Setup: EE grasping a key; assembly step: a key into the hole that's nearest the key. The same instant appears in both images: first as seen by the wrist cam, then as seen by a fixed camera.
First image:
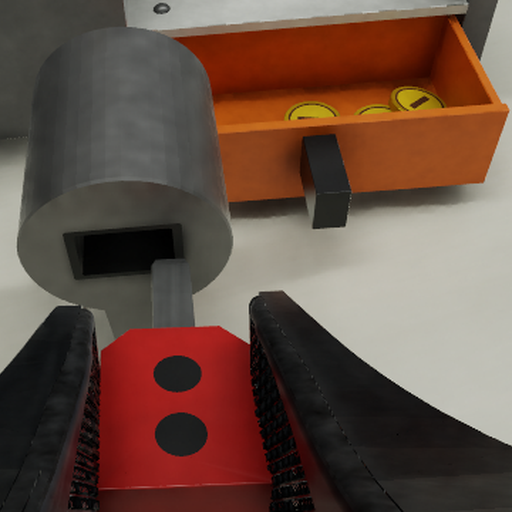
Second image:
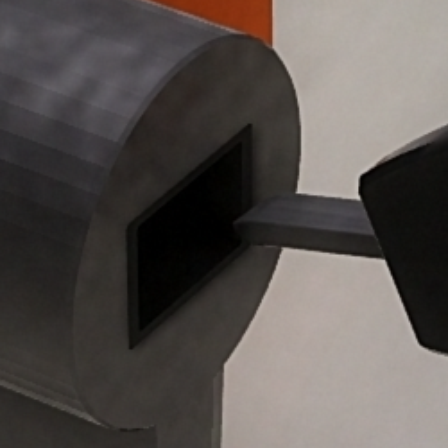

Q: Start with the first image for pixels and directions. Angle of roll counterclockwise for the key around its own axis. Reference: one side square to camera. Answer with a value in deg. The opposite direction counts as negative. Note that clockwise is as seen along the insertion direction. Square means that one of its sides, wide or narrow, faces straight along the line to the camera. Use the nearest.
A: -2
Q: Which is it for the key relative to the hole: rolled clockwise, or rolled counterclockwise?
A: Clockwise
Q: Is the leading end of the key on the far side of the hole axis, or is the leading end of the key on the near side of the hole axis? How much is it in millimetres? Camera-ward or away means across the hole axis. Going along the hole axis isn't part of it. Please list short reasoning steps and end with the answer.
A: The first image: leading end at (169, 260), hole at (125, 252)
The second image: leading end at (248, 215), hole at (190, 235)
Let g be the gap along the axis, d the offset away from the first image's camera, and s the offset to the right in the first image
s ≈ 9.2 mm
In the first image it looks 1.9 mm out along the axis: 0.8 g + 0.61 d - 0.02 s = 1.9
In the second image it looks -4.3 mm across the axis (down is positive): 0.8 d - 0.6 s = -4.3
Solving: g = 1.4 mm, d = 1.5 mm
Answer: Far side, 1.5 mm
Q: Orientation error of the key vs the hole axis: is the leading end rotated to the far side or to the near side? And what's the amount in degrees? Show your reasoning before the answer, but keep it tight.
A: If it were straight, the key would be seen about 53° from end-on
It's seen about 39° from end-on
Its tail end leans 53 - 39 = 14° to the near side, so its leading end points to the far side
Answer: Far side, 14°
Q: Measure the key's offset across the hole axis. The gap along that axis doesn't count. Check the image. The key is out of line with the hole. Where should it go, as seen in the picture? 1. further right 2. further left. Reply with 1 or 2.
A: 2
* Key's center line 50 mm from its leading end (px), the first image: (181, 464)
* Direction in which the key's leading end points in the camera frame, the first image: [-0.03, -0.53, 0.85]
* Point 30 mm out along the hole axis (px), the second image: (425, 323)
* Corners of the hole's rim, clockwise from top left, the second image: (136, 227), (241, 139), (242, 243), (138, 332)
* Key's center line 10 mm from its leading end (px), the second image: (321, 224)
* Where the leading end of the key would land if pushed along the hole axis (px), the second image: (236, 211)
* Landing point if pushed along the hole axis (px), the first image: (169, 254)
